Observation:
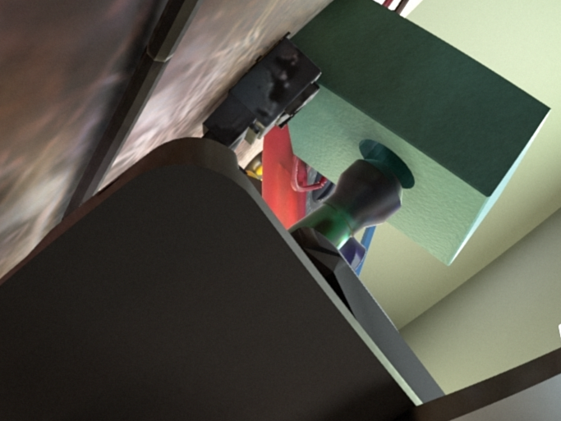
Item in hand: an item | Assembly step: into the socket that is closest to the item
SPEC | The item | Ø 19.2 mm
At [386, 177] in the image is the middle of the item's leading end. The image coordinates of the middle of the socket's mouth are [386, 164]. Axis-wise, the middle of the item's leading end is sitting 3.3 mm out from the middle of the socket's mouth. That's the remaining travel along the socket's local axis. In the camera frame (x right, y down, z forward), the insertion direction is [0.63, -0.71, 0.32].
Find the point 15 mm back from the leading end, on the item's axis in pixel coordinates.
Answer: [349, 209]
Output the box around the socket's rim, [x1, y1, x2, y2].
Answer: [358, 138, 415, 189]
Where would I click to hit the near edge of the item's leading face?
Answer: [393, 169]
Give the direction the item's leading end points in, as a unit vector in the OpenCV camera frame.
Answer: [0.73, -0.61, 0.31]
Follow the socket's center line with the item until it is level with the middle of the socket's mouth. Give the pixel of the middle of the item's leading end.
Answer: [392, 169]
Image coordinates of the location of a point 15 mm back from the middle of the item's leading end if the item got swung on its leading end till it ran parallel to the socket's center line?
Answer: [354, 214]
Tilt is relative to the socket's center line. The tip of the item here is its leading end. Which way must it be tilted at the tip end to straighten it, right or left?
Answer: left
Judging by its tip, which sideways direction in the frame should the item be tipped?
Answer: Left
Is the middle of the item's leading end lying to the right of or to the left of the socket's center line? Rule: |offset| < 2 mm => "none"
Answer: Right
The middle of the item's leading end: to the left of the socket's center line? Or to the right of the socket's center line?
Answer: Right
